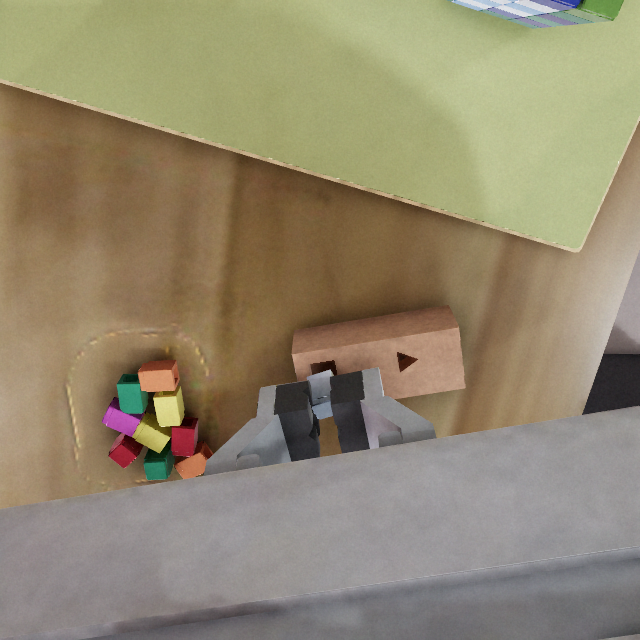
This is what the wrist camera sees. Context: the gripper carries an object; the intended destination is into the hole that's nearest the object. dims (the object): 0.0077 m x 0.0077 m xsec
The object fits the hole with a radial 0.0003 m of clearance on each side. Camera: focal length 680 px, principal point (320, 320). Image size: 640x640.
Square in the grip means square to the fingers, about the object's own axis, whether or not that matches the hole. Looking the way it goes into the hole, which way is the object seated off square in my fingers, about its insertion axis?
Counterclockwise

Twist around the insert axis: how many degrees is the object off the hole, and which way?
12.1°, counterclockwise

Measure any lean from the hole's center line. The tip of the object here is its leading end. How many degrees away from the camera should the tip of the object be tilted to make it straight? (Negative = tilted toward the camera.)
23.2°

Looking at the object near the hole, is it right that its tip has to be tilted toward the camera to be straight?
No

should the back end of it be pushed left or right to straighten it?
left

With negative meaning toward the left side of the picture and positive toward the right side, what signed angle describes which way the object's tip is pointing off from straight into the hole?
-4.4°

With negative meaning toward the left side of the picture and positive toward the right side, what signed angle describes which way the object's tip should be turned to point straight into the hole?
+4.4°
